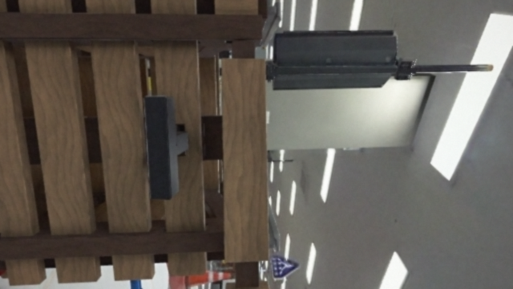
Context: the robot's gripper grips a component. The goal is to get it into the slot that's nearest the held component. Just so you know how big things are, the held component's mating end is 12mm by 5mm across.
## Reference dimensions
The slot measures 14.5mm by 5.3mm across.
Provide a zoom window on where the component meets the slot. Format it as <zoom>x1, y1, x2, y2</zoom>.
<zoom>190, 10, 300, 120</zoom>
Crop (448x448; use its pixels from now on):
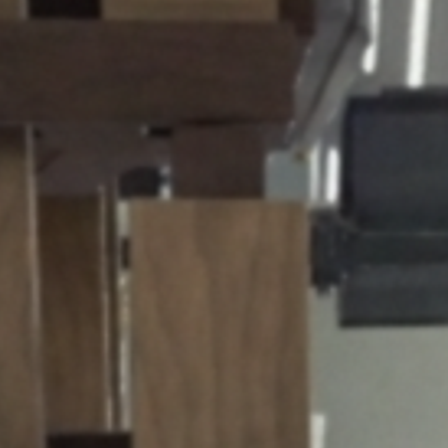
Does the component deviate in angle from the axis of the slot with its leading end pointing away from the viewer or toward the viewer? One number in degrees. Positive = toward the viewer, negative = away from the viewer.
-11
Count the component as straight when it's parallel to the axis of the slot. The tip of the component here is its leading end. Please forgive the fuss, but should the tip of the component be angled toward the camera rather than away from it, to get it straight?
Yes
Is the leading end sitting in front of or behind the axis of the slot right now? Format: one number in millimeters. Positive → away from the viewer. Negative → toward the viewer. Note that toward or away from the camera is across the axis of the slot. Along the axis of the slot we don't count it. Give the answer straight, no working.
-5.4
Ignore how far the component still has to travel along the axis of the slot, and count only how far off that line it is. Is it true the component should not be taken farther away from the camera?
No
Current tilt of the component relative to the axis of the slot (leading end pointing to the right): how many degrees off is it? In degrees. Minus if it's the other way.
0
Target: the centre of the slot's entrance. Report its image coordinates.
(202,132)
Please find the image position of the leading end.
(216,130)
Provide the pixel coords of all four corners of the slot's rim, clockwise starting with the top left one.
(145,127), (258,128), (256,137), (147,136)
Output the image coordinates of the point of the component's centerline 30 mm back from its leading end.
(220,365)
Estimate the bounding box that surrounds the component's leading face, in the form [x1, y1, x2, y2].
[171, 122, 262, 137]
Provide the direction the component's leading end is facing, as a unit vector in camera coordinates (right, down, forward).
[-0.02, -1.00, 0.02]
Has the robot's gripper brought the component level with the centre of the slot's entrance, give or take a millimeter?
yes
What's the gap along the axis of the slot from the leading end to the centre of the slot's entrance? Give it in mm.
0.7 mm
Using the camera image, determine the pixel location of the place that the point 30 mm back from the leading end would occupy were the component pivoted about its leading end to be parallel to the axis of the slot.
(220,369)
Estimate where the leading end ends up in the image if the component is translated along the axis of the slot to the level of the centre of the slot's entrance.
(216,124)
